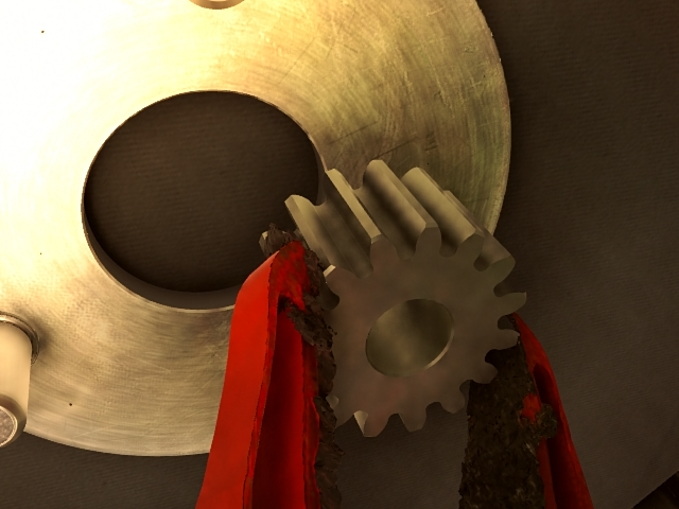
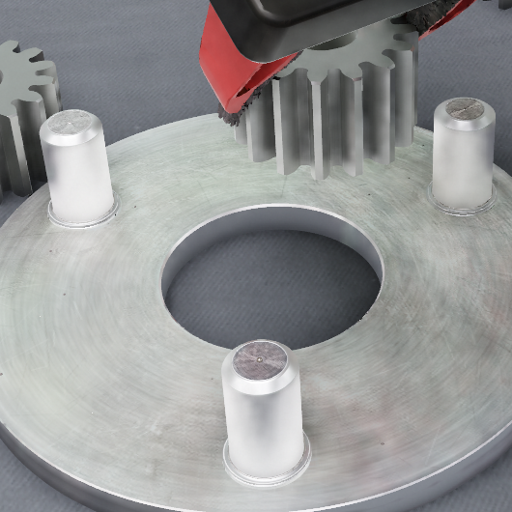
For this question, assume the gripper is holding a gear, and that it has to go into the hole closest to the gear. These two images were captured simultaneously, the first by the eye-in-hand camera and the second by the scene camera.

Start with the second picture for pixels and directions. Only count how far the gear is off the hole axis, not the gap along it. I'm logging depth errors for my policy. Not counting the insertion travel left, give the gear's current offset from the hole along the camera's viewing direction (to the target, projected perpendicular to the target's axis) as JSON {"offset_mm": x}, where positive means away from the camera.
{"offset_mm": 20.5}
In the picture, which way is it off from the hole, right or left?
right
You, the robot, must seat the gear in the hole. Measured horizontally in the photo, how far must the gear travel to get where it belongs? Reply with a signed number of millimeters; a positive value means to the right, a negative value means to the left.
-13.9 mm
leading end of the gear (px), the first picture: (361, 262)
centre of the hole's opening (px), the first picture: (211, 209)
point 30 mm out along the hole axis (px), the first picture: (236, 285)
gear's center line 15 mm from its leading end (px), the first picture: (389, 305)
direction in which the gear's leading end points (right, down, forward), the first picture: [-0.29, -0.49, 0.82]
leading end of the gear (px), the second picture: (325, 126)
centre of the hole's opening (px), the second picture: (272, 272)
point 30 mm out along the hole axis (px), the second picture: (265, 167)
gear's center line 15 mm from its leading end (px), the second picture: (323, 71)
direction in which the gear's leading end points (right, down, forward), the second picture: [0.00, 0.83, 0.56]
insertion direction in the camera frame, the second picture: [0.01, 0.82, 0.58]
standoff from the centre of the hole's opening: 25.8 mm
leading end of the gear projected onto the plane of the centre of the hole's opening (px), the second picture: (328, 214)
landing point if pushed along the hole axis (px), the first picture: (325, 202)
